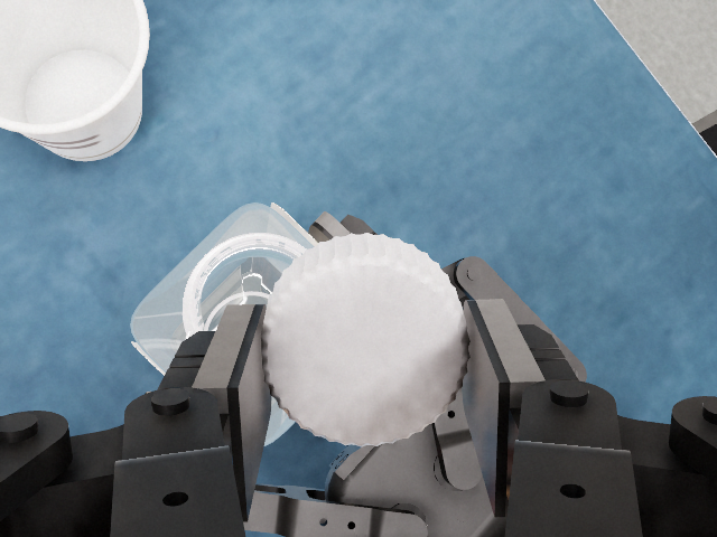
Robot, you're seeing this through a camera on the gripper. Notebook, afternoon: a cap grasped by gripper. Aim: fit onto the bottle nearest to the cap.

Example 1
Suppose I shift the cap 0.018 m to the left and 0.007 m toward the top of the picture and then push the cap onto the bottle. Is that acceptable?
Not yet. Swing the cap's top 6° to the right and 26° toward the top of the picture, pivoting on its leading end. Then make that move, and guide it straight on.

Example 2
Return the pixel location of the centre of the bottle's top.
[261, 303]

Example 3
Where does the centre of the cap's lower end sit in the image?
[363, 325]

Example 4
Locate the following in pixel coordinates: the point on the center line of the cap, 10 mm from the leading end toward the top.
[364, 347]

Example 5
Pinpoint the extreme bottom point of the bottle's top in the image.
[260, 370]

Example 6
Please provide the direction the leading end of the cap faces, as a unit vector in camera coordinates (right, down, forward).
[-0.01, -0.32, 0.95]

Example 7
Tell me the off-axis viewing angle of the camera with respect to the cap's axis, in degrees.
23

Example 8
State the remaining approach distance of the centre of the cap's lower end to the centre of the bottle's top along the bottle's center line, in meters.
Can't tell exactly when looking along the axis: probably 0.023 to 0.044 m. A side view would help.

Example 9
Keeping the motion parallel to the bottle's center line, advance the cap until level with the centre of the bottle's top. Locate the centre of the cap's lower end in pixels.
[341, 336]

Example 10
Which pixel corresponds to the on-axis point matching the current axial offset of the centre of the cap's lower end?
[265, 285]

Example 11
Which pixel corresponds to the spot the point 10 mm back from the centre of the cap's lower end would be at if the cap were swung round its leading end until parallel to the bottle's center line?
[371, 322]
